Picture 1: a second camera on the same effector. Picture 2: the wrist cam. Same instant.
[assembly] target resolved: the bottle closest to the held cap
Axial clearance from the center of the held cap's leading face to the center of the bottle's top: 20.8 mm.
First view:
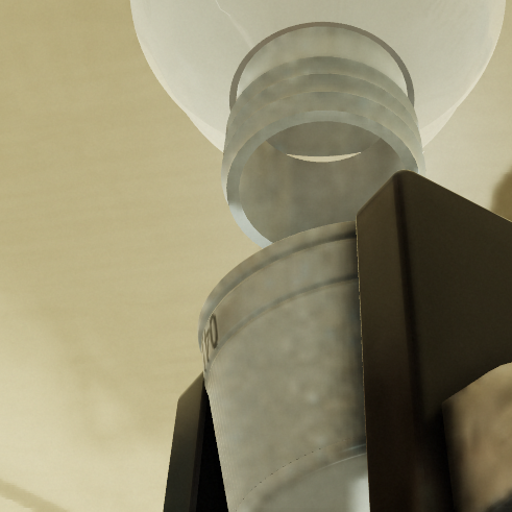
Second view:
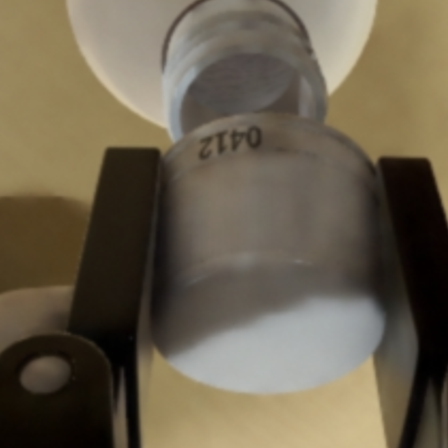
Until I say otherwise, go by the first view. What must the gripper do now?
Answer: Swing the held cap's back end 8.6° to the left and 12.4° toward the viewer, pivoting on its leading end. Shift the held cap 1.9 mm to the left and 0.6 mm toward the viewer. Then guide it straight on.
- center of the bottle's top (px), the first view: (324, 191)
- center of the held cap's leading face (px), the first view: (344, 310)
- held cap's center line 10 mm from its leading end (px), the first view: (361, 390)
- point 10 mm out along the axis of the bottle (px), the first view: (325, 242)
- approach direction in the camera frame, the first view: [-0.06, -0.55, 0.84]
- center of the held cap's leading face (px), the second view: (265, 197)
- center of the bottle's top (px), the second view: (248, 116)
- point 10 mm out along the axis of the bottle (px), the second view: (254, 147)
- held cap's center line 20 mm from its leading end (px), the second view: (266, 313)
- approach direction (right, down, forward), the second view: [-0.12, -0.54, 0.84]
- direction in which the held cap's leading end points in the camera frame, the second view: [-0.02, -0.73, 0.69]
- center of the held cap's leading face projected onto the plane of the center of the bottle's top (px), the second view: (251, 126)
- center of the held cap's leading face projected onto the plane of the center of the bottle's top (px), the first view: (339, 195)
